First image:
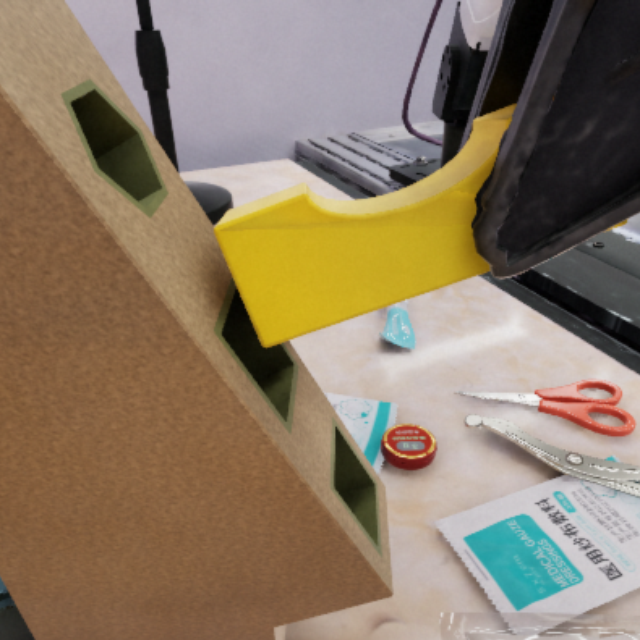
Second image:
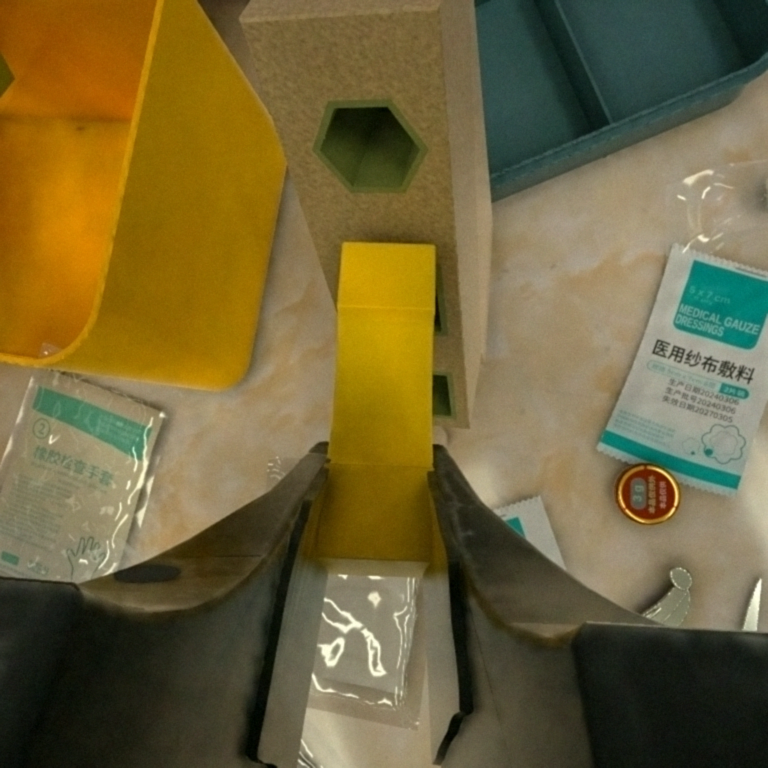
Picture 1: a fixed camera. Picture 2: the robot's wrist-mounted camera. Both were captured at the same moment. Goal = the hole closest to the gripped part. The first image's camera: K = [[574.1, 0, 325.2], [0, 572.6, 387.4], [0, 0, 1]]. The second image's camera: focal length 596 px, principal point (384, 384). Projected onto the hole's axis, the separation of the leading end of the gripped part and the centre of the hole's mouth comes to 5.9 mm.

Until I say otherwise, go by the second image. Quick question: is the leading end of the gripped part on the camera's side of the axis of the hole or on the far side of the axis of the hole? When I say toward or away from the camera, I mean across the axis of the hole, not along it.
Camera's side

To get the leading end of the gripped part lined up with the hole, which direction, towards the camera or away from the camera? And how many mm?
Away, 17.1 mm

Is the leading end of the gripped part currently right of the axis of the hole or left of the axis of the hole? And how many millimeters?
Left, 4.8 mm

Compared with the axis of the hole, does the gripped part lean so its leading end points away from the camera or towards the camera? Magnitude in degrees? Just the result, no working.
Towards, 6°

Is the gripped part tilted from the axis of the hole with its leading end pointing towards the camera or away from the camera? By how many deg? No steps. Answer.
Towards, 6°

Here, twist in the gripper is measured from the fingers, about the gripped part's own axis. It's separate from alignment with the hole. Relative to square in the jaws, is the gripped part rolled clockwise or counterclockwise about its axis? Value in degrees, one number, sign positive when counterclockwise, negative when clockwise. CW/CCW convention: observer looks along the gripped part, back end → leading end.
0

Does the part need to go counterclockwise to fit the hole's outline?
Yes

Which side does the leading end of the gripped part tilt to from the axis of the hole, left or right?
Left

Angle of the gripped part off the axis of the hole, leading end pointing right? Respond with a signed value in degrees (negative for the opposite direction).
-11
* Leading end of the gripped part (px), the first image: (243, 277)
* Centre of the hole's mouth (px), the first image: (262, 351)
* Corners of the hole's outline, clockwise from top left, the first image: (238, 281), (294, 364), (286, 423), (221, 334)
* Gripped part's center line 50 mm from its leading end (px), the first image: (467, 197)
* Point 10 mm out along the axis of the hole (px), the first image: (299, 334)
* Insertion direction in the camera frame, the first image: [-0.89, 0.35, 0.30]
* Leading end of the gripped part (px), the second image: (388, 272)
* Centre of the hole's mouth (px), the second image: (398, 300)
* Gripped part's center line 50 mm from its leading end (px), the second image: (380, 451)
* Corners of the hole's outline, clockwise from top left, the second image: (351, 266), (434, 269), (441, 331), (368, 327)
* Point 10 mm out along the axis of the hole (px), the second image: (392, 326)
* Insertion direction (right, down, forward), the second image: [0.21, -0.82, 0.53]
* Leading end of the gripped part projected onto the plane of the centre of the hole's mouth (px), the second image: (392, 256)
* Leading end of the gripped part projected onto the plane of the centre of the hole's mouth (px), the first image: (220, 288)

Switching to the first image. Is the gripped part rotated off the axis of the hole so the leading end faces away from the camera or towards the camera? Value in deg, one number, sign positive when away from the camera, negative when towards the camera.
-11

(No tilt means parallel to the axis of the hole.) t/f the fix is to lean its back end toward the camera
true
